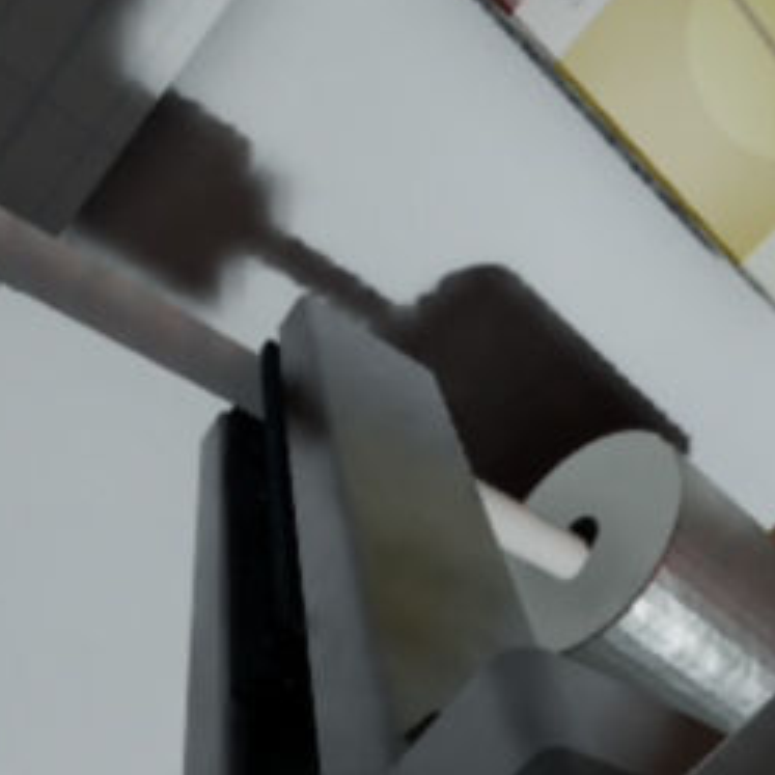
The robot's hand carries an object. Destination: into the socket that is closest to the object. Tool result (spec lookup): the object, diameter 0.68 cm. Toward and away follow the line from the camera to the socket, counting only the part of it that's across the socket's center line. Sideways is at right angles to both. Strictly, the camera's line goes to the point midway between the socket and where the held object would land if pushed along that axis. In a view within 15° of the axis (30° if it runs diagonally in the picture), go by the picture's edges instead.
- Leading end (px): [573, 559]
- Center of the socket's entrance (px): [577, 539]
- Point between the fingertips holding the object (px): [317, 409]
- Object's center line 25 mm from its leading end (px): [436, 484]
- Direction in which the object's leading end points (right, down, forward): [0.73, 0.39, 0.55]
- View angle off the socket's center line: 57 degrees
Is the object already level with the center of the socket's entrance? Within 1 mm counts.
No
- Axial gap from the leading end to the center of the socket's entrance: 0.005 m
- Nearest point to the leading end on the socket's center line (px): [556, 523]
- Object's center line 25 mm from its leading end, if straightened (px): [449, 467]
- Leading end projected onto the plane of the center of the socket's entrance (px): [595, 575]
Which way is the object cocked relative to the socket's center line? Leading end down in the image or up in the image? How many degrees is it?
Up, 6 degrees
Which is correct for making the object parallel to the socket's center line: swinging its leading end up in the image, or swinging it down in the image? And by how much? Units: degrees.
Down, 6 degrees
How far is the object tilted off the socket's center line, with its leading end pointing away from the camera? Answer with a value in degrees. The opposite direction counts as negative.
-1
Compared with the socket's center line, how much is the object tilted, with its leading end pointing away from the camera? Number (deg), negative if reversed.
-1
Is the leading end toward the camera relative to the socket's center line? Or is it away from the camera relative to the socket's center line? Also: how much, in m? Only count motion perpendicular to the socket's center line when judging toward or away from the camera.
Toward, 0.010 m
